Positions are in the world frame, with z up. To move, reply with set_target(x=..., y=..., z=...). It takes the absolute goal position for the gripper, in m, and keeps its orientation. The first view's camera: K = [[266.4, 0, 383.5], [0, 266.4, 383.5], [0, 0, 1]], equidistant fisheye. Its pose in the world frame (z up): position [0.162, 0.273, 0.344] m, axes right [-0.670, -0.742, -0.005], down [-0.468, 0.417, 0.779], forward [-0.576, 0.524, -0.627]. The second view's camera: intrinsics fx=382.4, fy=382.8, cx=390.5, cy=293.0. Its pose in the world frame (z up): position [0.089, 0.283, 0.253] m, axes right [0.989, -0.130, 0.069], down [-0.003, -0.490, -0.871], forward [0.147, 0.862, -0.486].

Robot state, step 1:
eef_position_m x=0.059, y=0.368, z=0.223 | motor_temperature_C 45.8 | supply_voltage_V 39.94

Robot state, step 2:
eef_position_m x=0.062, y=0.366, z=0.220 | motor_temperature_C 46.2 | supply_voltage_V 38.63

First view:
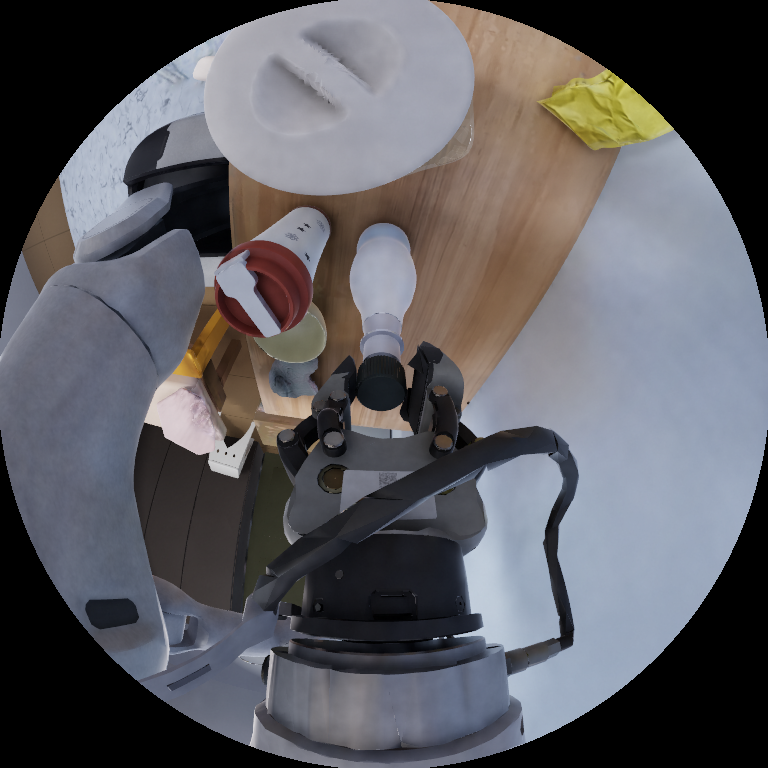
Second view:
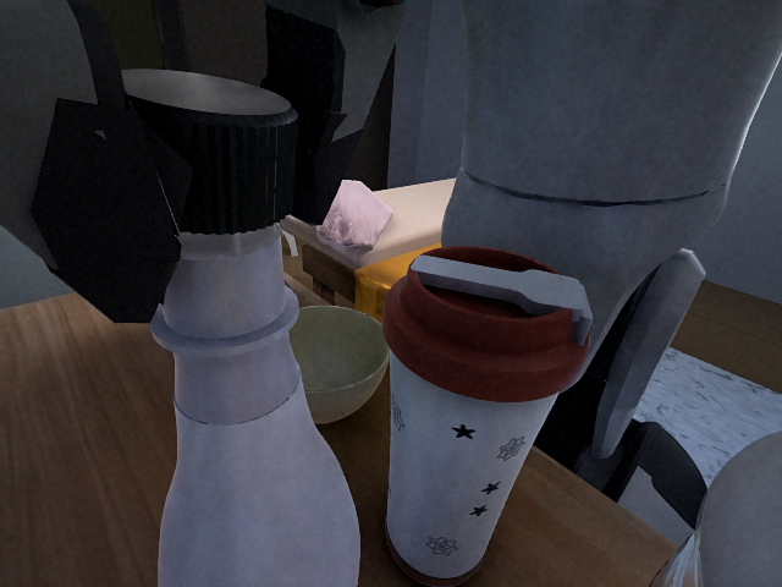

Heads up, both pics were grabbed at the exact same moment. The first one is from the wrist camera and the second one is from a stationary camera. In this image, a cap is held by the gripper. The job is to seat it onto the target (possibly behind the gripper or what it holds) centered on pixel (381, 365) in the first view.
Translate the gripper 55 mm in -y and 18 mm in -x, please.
set_target(x=0.044, y=0.311, z=0.220)
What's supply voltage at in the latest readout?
38.63 V
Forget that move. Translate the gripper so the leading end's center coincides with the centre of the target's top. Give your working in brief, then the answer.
Now at x=0.062, y=0.366, z=0.220
Move by x=0.000, y=0.000, z=-0.008
x: 0.062 + 0.000 = 0.062
y: 0.366 + 0.000 = 0.366
z: 0.220 - 0.008 = 0.212
=> set_target(x=0.062, y=0.366, z=0.212)
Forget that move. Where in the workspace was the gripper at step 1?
x=0.059, y=0.368, z=0.223
